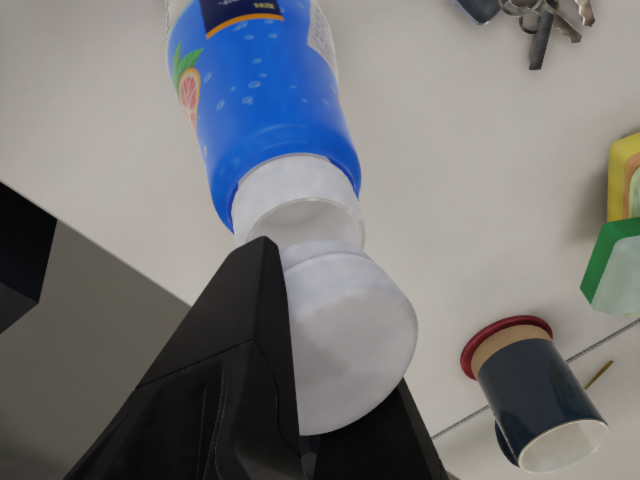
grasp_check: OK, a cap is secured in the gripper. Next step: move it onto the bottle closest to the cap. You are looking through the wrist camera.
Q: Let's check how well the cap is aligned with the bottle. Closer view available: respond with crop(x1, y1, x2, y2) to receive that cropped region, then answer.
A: crop(180, 110, 490, 420)
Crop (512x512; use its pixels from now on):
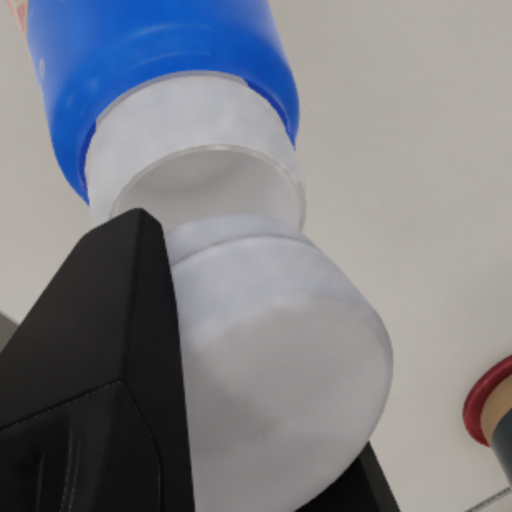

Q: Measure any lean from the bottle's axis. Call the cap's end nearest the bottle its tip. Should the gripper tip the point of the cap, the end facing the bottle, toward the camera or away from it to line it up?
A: Toward the camera

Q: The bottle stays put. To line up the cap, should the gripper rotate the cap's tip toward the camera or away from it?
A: Rotate the tip 5° toward the camera.

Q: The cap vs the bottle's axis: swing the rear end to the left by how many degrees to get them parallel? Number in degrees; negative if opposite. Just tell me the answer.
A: +16

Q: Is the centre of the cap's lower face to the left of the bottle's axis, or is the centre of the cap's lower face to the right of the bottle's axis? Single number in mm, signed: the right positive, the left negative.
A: -4.6

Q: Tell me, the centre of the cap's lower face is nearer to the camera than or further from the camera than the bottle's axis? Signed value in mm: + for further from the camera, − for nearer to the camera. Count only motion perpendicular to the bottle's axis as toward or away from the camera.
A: +2.5

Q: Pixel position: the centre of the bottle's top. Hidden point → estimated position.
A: [205, 225]

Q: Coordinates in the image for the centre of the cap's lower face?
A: [202, 335]

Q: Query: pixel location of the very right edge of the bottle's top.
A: [306, 199]

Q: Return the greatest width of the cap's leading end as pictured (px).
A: 289

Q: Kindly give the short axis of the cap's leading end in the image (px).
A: 206

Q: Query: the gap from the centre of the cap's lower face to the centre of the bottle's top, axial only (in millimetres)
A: 19.9

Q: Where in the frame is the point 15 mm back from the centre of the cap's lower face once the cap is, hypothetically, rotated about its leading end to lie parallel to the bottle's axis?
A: [222, 418]

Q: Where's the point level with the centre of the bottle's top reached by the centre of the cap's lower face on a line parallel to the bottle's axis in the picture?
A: [180, 244]
